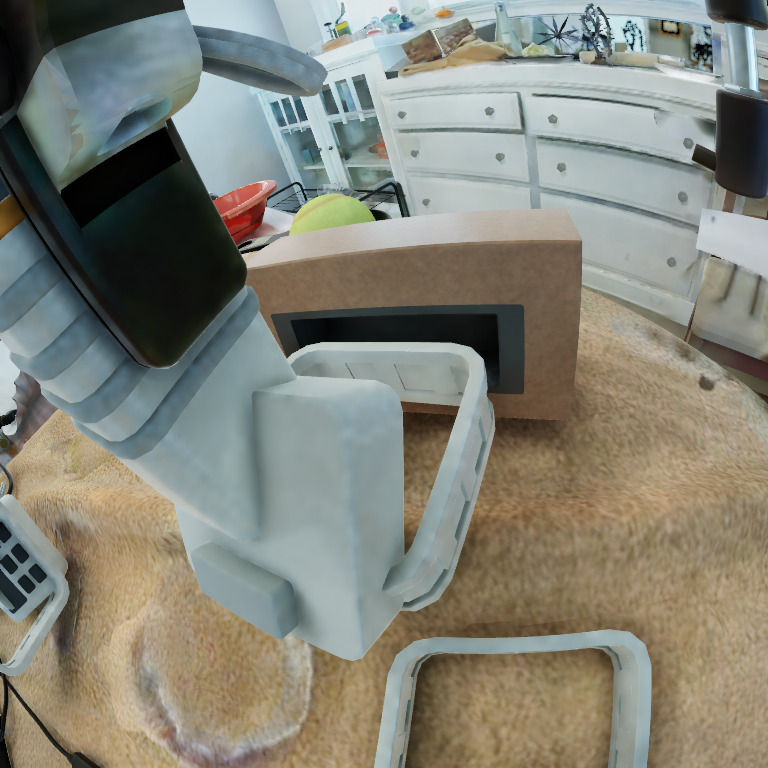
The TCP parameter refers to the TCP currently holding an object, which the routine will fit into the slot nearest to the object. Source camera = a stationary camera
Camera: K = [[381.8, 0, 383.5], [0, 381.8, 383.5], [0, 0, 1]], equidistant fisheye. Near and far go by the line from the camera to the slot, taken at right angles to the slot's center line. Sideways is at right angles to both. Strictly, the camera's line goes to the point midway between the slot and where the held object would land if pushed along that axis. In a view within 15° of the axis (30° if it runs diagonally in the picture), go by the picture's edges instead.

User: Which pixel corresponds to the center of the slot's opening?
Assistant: x=390, y=350

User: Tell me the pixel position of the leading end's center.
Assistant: x=393, y=368

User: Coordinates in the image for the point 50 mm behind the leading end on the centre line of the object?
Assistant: x=334, y=491

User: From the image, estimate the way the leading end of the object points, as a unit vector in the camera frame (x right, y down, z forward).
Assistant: [0.36, -0.74, 0.57]

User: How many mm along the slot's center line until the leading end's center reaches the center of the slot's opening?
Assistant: 5.2 mm

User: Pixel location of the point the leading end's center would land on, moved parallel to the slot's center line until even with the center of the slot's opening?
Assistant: x=397, y=360

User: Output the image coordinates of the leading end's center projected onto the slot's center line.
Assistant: x=385, y=358

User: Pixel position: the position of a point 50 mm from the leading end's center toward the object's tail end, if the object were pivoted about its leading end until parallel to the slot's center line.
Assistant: x=337, y=476

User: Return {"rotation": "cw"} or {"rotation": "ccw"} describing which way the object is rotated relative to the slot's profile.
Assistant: {"rotation": "ccw"}

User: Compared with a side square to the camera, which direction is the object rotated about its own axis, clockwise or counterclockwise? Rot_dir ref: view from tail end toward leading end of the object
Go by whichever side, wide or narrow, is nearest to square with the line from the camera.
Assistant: Counterclockwise

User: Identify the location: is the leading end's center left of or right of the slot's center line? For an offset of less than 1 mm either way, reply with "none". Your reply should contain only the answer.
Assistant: Right

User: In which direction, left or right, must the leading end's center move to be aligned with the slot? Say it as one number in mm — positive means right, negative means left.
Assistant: -4.0

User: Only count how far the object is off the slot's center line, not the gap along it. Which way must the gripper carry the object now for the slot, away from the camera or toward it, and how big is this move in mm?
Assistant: Toward the camera, 2.3 mm.

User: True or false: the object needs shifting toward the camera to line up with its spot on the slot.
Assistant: True

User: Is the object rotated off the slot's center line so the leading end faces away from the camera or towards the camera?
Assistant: Towards

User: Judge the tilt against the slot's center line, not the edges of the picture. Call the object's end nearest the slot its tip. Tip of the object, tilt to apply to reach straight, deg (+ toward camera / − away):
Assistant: -12°

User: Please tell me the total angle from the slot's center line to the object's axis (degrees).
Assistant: 12 degrees
